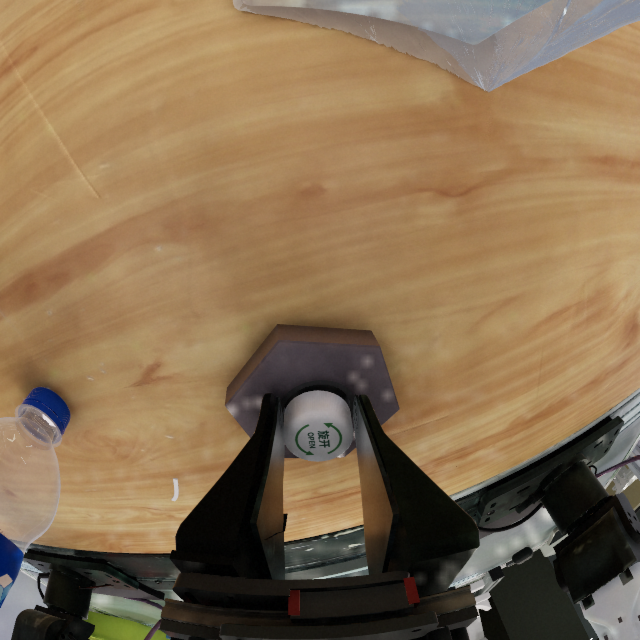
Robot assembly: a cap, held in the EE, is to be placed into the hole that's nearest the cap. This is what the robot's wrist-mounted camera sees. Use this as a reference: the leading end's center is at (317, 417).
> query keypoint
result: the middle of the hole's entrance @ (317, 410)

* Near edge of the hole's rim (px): (312, 385)
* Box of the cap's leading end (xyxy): [284, 390, 350, 441]
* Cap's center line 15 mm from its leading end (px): (318, 439)
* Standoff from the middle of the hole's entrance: 5 mm
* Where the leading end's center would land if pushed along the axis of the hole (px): (316, 410)
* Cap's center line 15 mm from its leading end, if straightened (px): (322, 441)

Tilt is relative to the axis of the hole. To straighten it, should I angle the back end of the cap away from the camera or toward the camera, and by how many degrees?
Away from the camera, 7 degrees

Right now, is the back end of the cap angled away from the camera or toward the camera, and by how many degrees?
Toward the camera, 7 degrees

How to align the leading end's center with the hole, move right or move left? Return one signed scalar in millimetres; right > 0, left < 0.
1

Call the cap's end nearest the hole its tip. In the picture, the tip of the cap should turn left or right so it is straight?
left

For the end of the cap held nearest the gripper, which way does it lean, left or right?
left
